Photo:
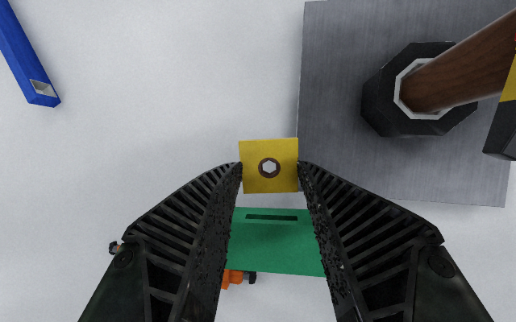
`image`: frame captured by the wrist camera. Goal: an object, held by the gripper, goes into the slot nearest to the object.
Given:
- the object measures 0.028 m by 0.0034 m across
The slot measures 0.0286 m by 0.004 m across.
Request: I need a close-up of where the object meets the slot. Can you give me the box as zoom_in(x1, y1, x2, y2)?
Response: zoom_in(230, 120, 340, 230)
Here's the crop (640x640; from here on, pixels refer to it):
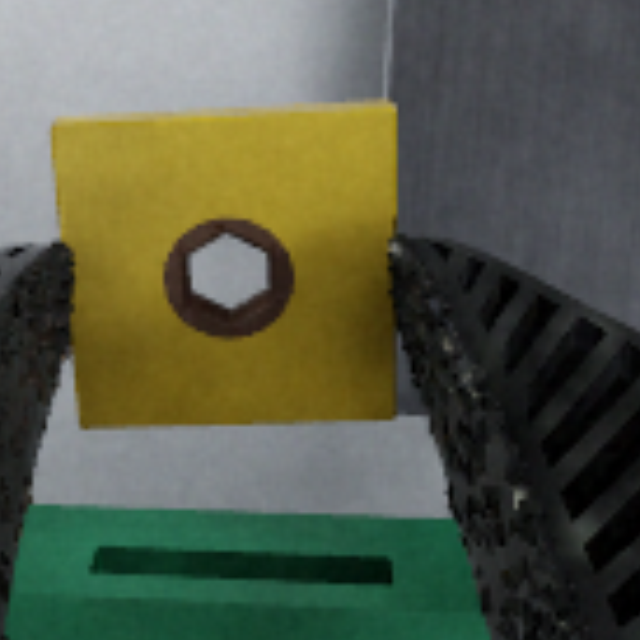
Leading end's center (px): (235, 417)
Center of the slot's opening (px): (239, 565)
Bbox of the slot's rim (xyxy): [88, 546, 392, 586]
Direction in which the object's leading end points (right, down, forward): [0.06, 0.94, 0.33]
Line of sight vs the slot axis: 51°
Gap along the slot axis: 17 mm
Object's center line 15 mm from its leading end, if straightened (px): (229, 265)
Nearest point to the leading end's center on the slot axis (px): (232, 416)

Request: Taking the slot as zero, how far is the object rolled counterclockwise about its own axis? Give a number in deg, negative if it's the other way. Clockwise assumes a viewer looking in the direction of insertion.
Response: +5

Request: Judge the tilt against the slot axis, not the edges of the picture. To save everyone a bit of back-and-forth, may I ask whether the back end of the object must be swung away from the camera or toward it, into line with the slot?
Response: Toward

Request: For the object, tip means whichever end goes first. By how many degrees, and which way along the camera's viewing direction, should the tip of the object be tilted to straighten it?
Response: 3° away from the camera

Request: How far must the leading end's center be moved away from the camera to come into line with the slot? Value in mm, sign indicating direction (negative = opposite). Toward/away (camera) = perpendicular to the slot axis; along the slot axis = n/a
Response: 0

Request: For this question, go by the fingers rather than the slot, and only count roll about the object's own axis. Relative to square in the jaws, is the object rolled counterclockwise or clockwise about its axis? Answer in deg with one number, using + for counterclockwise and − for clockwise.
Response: +1

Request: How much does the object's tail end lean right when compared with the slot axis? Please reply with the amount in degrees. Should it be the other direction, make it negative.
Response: 0
